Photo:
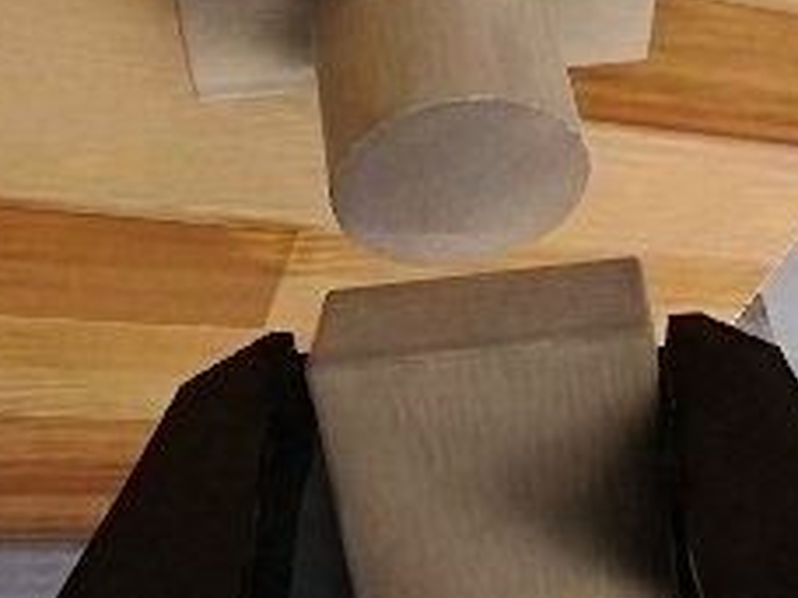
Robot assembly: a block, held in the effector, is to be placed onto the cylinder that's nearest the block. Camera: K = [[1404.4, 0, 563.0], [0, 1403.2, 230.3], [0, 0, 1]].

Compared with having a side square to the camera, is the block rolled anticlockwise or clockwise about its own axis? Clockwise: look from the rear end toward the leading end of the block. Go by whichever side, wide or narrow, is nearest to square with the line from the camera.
anticlockwise

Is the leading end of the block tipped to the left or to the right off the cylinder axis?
right

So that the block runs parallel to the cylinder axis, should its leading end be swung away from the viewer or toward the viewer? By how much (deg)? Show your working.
If it were straight, the block would be seen about 60° from end-on
It's seen about 31° from end-on
Its rear end leans 60 - 31 = 29° toward the viewer, so its leading end points away from the viewer
Answer: toward, 29°

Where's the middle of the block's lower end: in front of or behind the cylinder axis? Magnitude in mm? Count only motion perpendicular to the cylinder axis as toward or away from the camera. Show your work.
Leading end at (503, 410), cylinder at (462, 189)
Gap along the axis ≈ 30.3 mm
Pushed straight on, it lands at (459, 175)
Its miss has a component of 14.0 px toward the viewer
Scale that way ≈ 5.74 px/mm
Offset = 14.0 / 5.74 = 2.4 mm
Answer: in front, 2.4 mm

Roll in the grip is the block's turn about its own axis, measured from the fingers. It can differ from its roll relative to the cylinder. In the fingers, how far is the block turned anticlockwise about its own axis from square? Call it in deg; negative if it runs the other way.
+2

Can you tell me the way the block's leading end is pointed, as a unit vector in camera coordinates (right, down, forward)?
[-0.02, -0.40, 0.91]

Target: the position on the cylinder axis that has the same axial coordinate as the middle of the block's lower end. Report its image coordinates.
(505, 422)
